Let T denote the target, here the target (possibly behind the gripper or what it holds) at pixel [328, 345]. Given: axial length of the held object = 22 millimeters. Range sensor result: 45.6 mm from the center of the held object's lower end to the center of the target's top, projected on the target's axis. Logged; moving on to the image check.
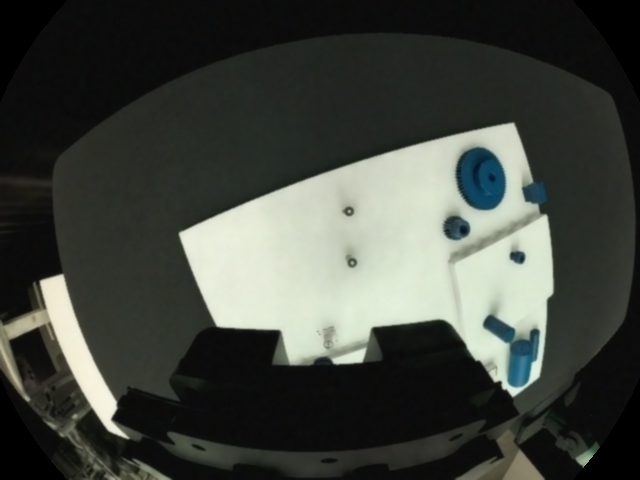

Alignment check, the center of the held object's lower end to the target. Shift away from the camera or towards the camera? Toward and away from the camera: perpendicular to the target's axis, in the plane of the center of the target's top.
Away

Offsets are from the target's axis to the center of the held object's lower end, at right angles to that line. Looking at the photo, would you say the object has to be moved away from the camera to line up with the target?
Yes

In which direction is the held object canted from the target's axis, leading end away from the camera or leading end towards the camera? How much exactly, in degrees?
Hard to tell from this view: probably between 18.0 degrees towards and 11.0 degrees away. I'd look again from closer, or from another side.
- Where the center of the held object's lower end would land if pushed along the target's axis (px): [322, 334]

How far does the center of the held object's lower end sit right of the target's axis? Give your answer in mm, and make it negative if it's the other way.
-5

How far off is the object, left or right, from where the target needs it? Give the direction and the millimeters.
5 mm left

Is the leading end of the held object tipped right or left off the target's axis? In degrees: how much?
Can't tell exactly from this view: somewhere between 24.0 degrees left and 6.0 degrees right. I'd look again from closer, or from another side.
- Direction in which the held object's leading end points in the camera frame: [-0.01, -0.14, 0.99]
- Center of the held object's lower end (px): [323, 364]
